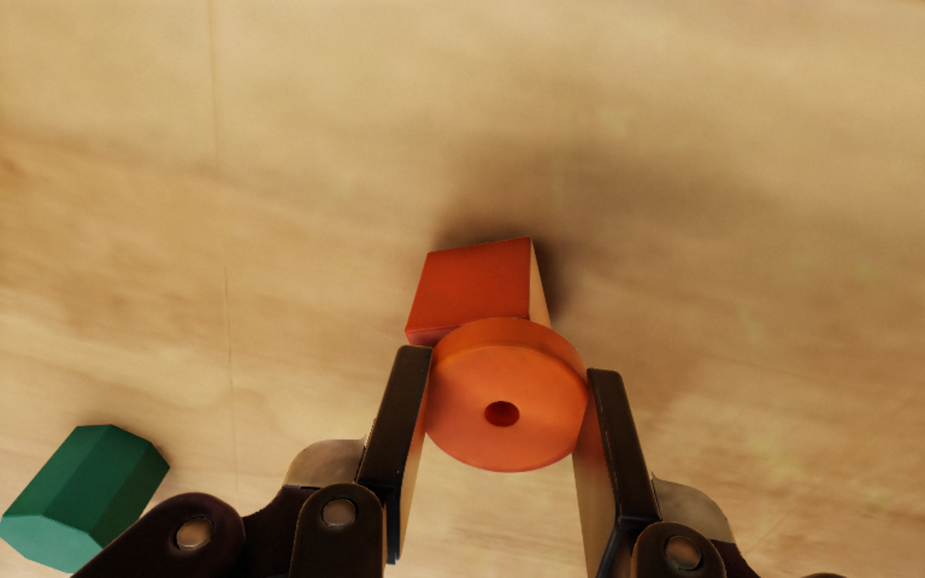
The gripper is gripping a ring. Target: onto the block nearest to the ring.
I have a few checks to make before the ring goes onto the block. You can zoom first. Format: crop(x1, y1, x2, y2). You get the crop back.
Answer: crop(290, 198, 670, 578)
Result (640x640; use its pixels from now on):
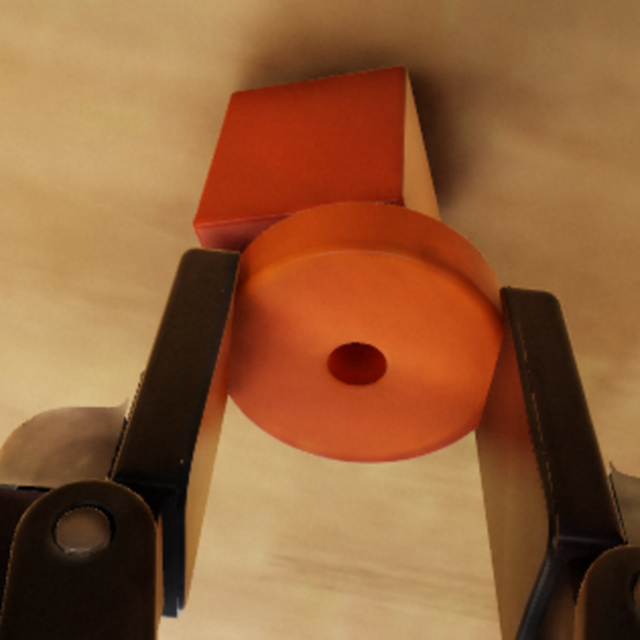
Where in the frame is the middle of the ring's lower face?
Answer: [362, 312]
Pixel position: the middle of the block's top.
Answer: [323, 302]
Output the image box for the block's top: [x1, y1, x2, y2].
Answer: [187, 196, 447, 390]
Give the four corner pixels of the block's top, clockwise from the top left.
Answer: [187, 226], [402, 196], [447, 373], [258, 390]
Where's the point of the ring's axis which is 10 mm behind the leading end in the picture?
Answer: [360, 366]
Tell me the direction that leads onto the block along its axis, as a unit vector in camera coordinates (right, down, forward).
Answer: [0.10, -0.59, 0.80]
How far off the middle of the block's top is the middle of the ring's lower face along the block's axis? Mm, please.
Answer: 1.8 mm
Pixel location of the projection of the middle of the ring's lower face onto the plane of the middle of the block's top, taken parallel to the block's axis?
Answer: [363, 303]
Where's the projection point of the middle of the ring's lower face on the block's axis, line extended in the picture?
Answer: [322, 312]
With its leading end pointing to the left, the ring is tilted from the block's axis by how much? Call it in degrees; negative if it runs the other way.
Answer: 1
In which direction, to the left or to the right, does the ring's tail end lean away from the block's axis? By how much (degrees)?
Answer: Right, 1°
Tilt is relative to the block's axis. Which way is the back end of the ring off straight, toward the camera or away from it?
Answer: Toward the camera, by 5°.
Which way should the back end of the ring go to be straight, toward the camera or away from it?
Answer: Away from the camera, by 5°.
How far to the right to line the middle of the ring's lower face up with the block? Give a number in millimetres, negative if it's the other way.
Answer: -5.4
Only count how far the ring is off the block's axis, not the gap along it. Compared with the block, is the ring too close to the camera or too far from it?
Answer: Too close
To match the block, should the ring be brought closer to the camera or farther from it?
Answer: Farther
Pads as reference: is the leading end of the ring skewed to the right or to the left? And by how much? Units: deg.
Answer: 0°
